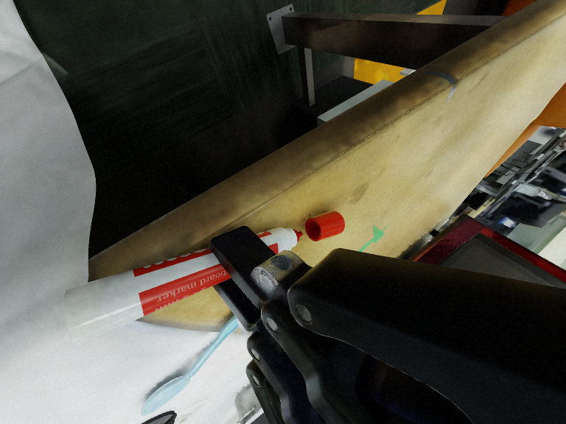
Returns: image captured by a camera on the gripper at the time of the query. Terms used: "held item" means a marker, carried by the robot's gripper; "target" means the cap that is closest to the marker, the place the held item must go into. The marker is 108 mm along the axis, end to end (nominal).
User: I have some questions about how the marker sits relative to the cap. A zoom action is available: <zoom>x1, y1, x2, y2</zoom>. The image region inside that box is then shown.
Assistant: <zoom>250, 190, 350, 290</zoom>
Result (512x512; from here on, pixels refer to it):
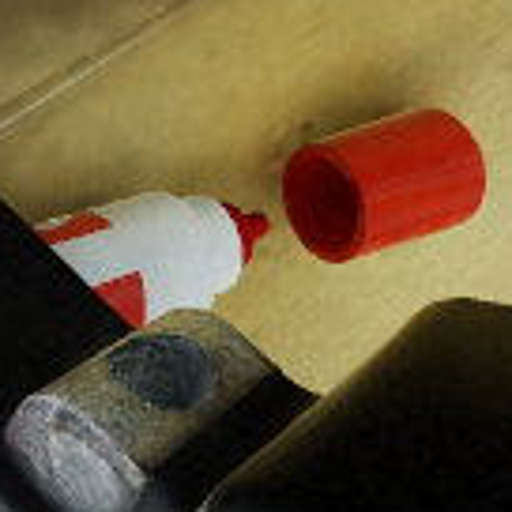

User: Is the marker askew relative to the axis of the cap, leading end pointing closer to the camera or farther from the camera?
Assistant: farther

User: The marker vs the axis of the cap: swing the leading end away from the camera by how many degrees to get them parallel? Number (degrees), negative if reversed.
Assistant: -7

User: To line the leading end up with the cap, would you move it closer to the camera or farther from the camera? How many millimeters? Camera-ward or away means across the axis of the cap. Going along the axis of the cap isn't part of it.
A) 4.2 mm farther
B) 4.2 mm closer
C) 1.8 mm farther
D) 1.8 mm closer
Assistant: B

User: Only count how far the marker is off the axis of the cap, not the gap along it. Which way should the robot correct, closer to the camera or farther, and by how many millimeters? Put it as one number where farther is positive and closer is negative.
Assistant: -4.2 mm
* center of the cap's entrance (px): [321, 204]
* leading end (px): [261, 223]
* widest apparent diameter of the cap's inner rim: 102 px
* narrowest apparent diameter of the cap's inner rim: 65 px
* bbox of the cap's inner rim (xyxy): [287, 155, 357, 253]
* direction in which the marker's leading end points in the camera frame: [0.75, -0.18, 0.64]
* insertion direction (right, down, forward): [0.82, -0.19, 0.54]

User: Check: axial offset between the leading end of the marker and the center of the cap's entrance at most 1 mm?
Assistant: no
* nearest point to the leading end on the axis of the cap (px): [279, 218]
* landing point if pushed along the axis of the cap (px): [302, 210]
